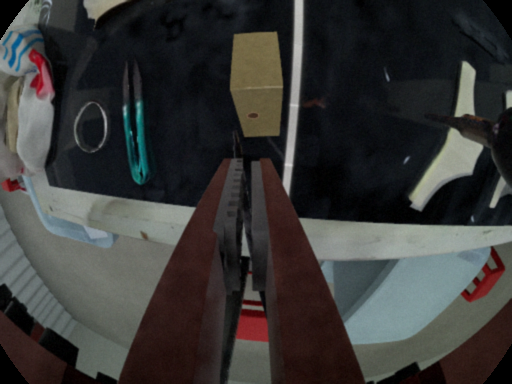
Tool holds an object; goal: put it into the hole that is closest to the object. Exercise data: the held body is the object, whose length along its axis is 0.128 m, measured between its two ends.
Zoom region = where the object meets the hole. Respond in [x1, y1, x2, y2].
[200, 90, 300, 190]
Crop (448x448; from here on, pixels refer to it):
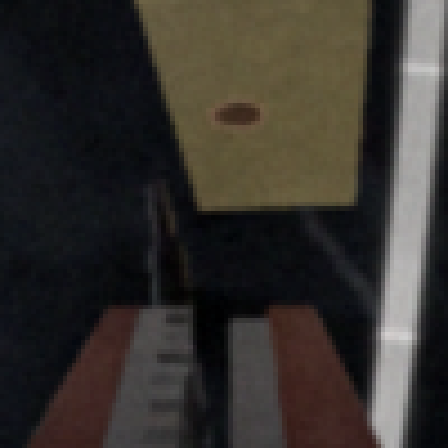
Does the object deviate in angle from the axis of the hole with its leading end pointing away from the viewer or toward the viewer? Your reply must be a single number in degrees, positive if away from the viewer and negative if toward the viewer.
19
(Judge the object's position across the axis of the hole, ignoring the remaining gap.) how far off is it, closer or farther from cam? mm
farther, 6 mm
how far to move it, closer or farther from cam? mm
closer, 6 mm
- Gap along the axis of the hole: 5 mm
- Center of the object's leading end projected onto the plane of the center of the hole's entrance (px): [157, 143]
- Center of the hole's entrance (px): [238, 114]
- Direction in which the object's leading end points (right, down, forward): [-0.18, -0.87, 0.46]
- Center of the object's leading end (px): [156, 186]
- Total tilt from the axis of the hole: 21 deg
